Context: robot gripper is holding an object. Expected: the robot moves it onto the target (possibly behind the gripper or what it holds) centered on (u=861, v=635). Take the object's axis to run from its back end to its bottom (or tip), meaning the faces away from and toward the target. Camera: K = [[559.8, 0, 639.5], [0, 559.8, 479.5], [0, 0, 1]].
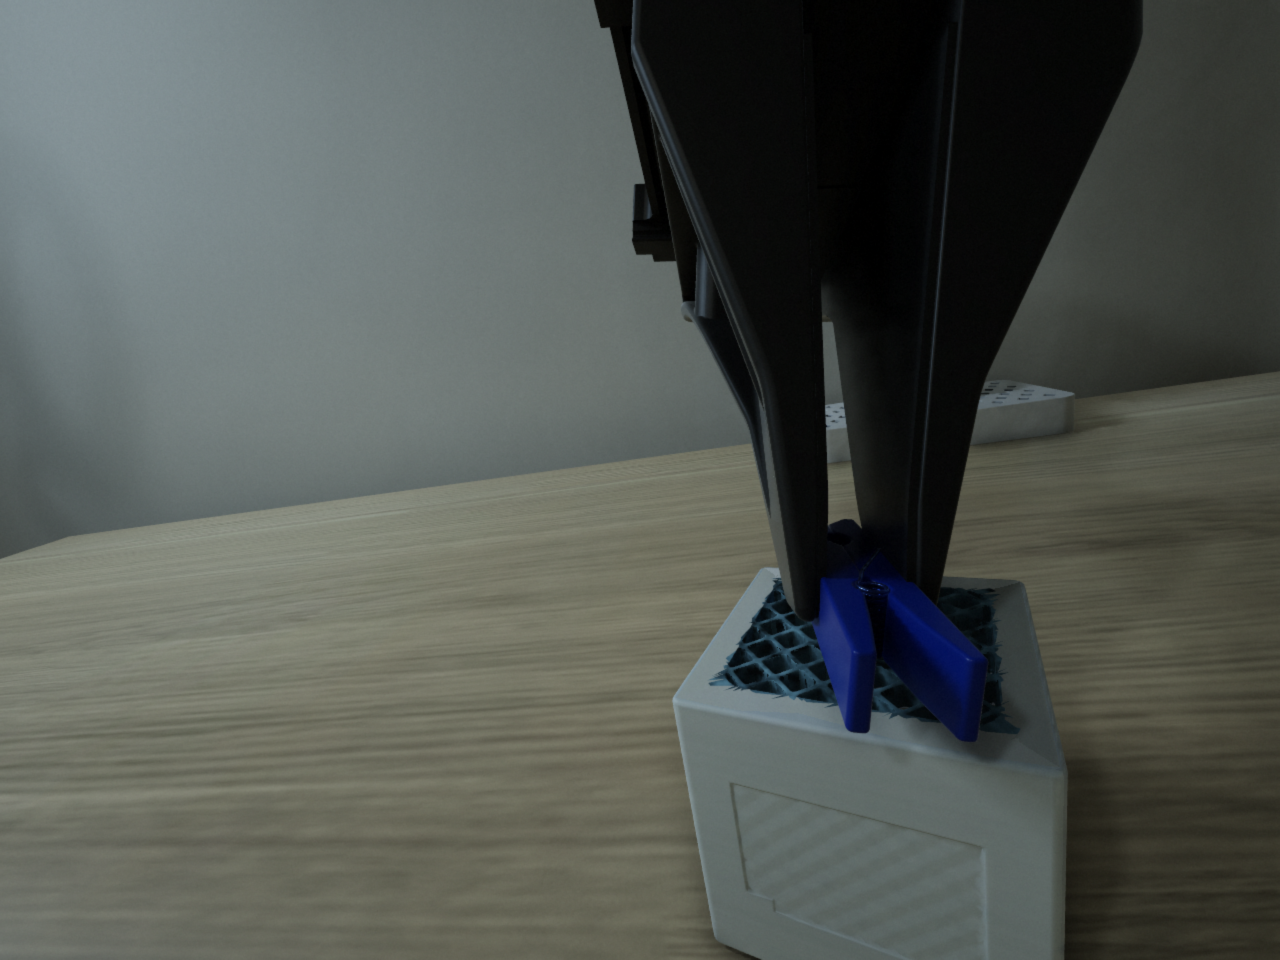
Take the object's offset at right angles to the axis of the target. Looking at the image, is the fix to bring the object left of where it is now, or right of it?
The fix is to bring it right.
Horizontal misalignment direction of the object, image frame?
left
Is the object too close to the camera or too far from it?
Too close
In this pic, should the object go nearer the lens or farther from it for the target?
Farther
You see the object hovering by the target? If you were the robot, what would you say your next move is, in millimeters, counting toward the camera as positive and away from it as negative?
-4.7 mm
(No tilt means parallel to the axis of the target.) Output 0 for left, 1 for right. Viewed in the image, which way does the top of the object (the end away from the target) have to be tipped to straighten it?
0
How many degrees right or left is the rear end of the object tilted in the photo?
9° right.
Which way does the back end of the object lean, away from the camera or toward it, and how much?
Away from the camera, 6 degrees.
